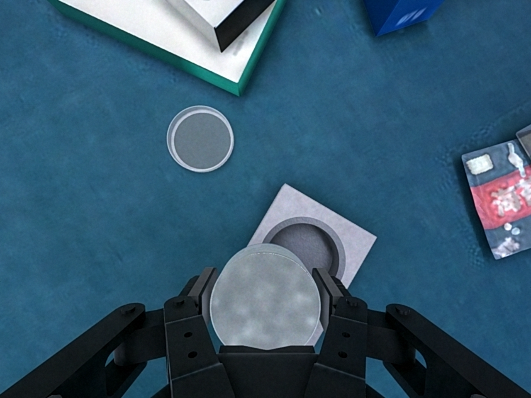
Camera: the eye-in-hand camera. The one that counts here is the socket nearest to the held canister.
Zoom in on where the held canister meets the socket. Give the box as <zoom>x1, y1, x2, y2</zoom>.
<zoom>100, 140, 350, 390</zoom>
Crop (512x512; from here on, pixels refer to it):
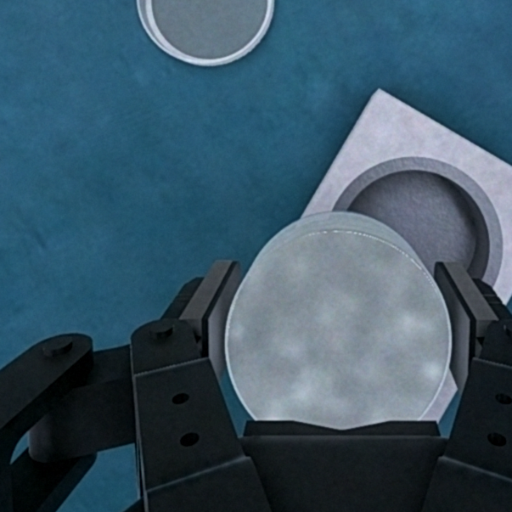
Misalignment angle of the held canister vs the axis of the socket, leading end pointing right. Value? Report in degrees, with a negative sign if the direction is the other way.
-1
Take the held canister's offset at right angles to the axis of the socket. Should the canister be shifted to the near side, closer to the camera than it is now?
Yes
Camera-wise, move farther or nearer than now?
Nearer
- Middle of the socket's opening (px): [413, 246]
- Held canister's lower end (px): [337, 299]
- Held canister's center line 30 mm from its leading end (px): [338, 342]
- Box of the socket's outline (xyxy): [337, 169, 489, 322]
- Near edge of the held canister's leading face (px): [312, 213]
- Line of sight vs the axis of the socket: 16°
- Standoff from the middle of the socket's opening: 3.22 cm
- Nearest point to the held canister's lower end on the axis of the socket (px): [429, 270]
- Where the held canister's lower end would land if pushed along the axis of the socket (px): [337, 270]
